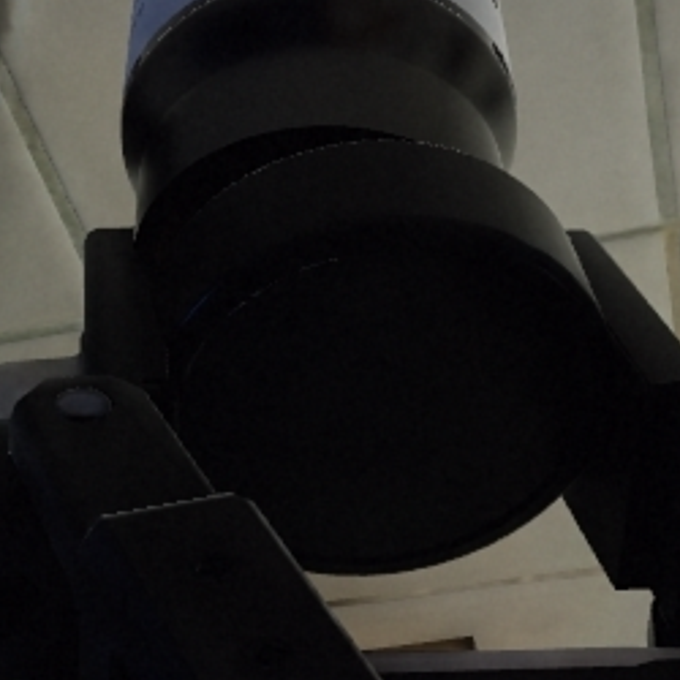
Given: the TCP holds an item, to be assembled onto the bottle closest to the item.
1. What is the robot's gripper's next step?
Tilt the item's tail end 6° left and 8° to the far side, pivoting on its leading end. Shift the item 3.8 mm left and 1.2 mm to the near side. Then slide it straight on.
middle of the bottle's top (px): [321, 272]
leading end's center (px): [360, 325]
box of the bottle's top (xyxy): [131, 124, 514, 396]
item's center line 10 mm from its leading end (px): [376, 390]
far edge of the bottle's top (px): [328, 396]
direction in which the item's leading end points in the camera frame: [-0.05, -0.57, 0.82]
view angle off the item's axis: 40°
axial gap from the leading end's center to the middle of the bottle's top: 6.5 mm
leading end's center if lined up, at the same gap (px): [323, 318]
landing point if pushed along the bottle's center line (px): [358, 278]
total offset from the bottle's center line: 4.0 mm
